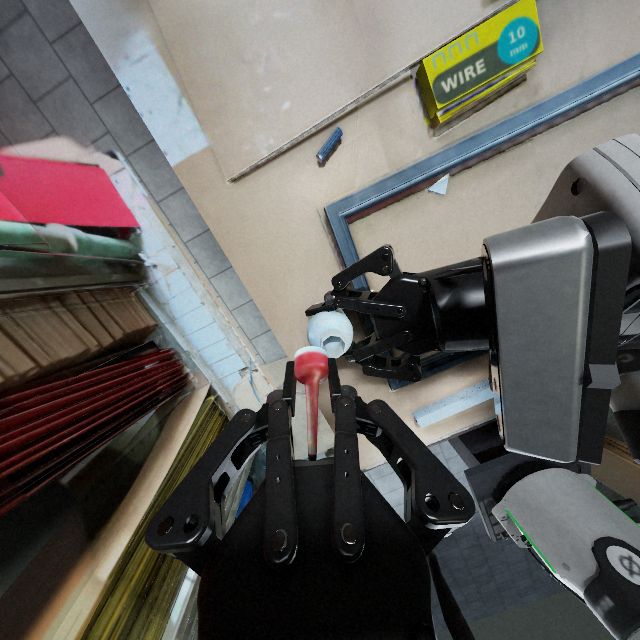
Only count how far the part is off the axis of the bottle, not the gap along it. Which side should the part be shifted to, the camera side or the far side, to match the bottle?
The camera side, 2.7 mm.
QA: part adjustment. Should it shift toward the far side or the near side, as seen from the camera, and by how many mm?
Near side, 2.7 mm
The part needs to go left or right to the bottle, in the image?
Right
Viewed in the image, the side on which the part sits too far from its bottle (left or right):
Left
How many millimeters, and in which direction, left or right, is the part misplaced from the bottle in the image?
21.3 mm, left
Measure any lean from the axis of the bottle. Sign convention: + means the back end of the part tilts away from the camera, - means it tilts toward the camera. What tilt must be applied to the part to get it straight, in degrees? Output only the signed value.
-22
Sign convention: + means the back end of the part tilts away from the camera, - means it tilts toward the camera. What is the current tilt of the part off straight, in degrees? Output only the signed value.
+22
